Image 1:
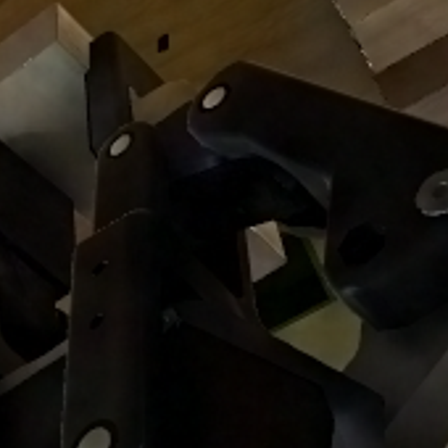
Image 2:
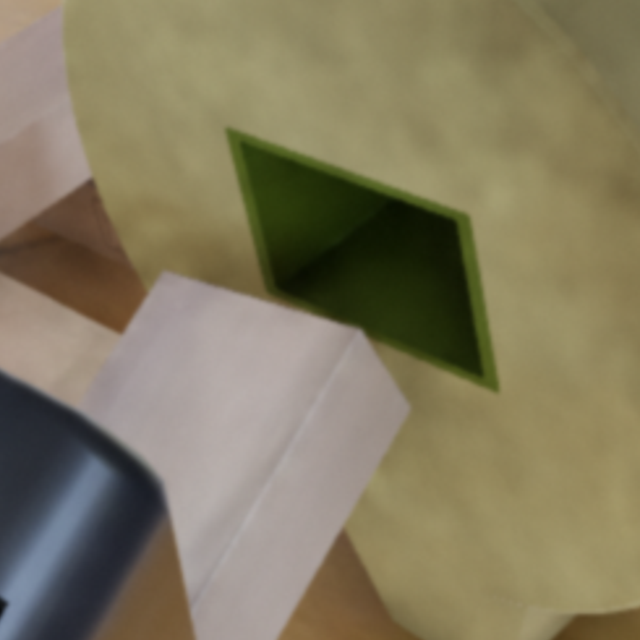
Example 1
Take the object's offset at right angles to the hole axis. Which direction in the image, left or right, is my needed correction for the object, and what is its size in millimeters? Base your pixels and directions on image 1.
Right, 0.7 mm

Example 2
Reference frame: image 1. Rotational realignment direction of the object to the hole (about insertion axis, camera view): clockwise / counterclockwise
counterclockwise

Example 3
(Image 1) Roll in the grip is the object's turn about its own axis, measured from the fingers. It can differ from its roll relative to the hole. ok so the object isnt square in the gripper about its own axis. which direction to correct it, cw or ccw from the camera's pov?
ccw

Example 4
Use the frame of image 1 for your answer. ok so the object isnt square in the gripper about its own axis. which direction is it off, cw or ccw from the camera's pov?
cw

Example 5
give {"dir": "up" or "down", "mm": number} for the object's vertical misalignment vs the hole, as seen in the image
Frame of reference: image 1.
{"dir": "up", "mm": 2.5}

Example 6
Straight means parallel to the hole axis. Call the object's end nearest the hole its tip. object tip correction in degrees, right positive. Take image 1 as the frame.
-13

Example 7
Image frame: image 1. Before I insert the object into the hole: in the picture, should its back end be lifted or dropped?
Dropped

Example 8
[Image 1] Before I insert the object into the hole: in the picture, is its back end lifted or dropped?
Lifted

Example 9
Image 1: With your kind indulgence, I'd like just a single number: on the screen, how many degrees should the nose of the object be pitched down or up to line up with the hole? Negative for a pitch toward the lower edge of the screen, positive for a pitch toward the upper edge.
+16°
